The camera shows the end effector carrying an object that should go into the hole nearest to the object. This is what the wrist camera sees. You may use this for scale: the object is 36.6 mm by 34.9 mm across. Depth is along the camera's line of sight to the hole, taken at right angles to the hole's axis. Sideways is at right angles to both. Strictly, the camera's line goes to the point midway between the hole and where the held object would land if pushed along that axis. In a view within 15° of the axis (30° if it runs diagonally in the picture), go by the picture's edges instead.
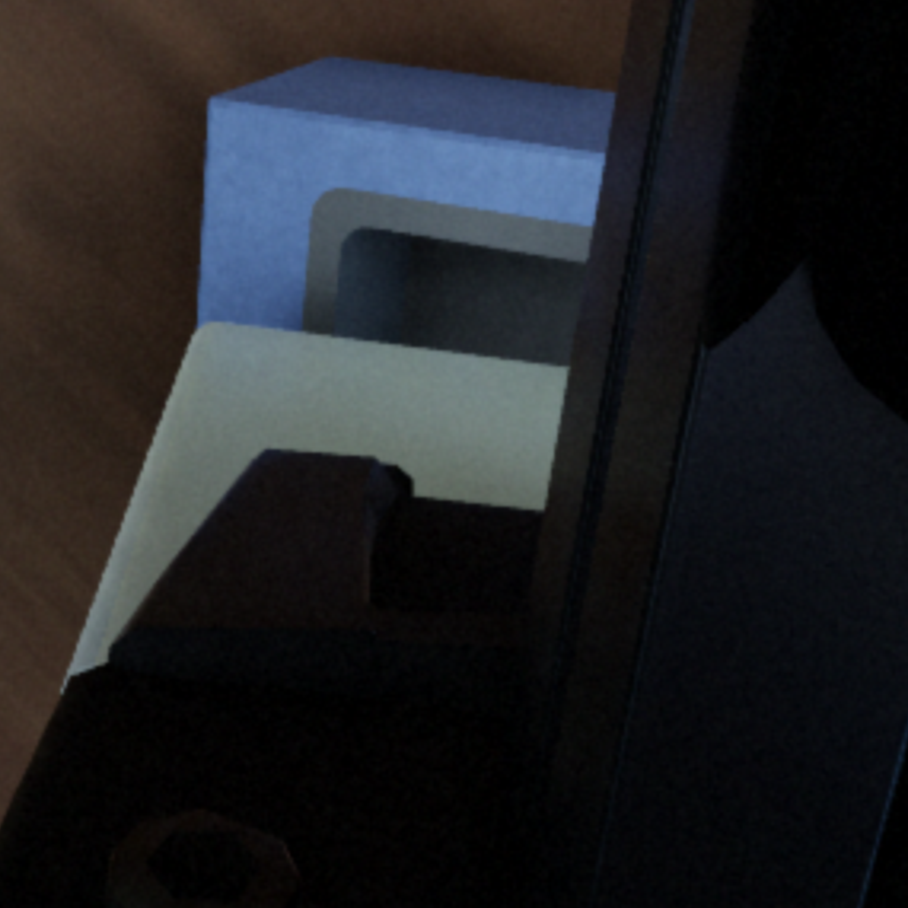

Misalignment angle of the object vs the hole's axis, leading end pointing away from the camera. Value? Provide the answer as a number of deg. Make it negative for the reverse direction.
10
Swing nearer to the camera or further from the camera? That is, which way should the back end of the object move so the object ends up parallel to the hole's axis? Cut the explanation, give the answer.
Further
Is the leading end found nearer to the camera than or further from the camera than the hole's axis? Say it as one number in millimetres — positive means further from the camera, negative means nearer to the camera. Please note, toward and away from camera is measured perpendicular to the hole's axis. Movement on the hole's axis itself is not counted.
9.9
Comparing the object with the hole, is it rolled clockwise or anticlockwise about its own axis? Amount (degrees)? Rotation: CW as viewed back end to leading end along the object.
1° clockwise
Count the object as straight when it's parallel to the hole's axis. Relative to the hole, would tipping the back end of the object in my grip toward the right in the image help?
No
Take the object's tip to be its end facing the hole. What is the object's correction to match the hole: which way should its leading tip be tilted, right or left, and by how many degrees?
Right, 11 degrees
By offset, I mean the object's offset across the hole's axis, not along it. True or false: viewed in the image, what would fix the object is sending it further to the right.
True
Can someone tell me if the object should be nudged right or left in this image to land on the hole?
It should be nudged right.
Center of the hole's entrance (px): (531, 479)
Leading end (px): (368, 536)
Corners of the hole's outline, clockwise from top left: (342, 222), (813, 300), (714, 728), (306, 622)
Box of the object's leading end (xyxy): [160, 314, 597, 742]
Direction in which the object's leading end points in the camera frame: [0.08, -0.25, 0.96]
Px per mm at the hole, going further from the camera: 10.1
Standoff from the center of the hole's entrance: 5.7 mm
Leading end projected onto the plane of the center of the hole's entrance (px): (385, 509)
